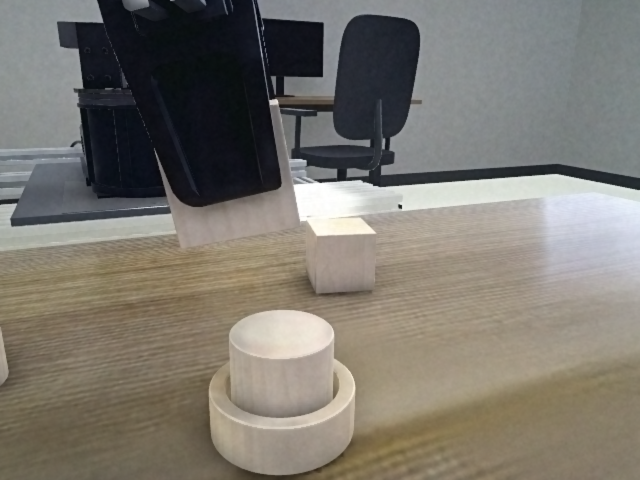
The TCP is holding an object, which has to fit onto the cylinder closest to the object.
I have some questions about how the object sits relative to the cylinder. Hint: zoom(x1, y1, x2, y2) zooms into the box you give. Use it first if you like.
zoom(80, 120, 390, 430)
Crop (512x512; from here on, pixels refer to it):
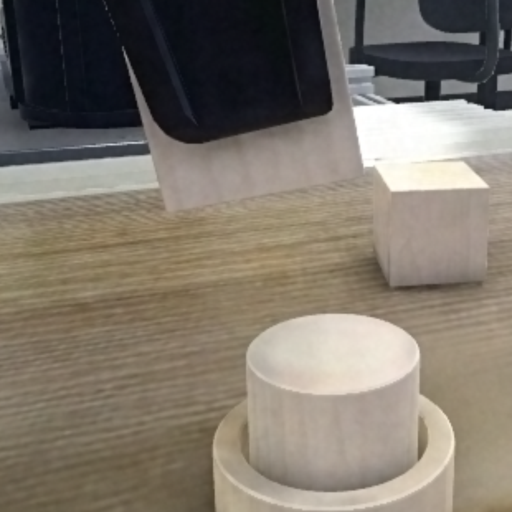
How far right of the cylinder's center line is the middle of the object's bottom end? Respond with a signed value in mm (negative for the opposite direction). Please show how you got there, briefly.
Leading end at (271, 169), cylinder at (333, 348)
Gap along the axis ≈ 30.3 mm
Pushed straight on, it lands at (276, 339)
Its miss has a component of 57.3 px left
Scale that way ≈ 5.9 px/mm
Offset = 57.3 / 5.9 = 9.7 mm
=> -9.7
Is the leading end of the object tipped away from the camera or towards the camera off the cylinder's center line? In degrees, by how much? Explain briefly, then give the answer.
Leading end at (271, 169)
10 mm back along its center line: (258, 109)
If it were straight, that would be at (269, 108)
The difference has a component of 0.1 px towards the camera
At about 1.23 px/mm, that's 0.1 / 1.23 = 0.1 mm
Its top leans asin(0.1 / 10) = 1° that way, so its leading end points away from the camera
=> Away, 1°
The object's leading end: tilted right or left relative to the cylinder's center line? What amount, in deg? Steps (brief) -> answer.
Leading end at (271, 169)
10 mm back along its center line: (258, 109)
If it were straight, that would be at (269, 108)
The difference has a component of 11.5 px left
At about 6.38 px/mm, that's 11.5 / 6.38 = 1.8 mm
Its top leans asin(1.8 / 10) = 10° that way, so its leading end points right
=> Right, 10°
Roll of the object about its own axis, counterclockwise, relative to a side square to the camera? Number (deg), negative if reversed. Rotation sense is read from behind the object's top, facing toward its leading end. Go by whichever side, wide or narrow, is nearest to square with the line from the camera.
-6
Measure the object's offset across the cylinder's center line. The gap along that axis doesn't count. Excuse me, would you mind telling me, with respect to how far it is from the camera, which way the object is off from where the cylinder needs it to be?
Too far from the camera
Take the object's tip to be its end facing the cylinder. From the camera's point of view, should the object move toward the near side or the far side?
Toward the near side.
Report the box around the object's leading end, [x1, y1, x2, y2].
[166, 132, 365, 214]
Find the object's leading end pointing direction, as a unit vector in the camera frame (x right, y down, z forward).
[0.16, 0.94, 0.31]
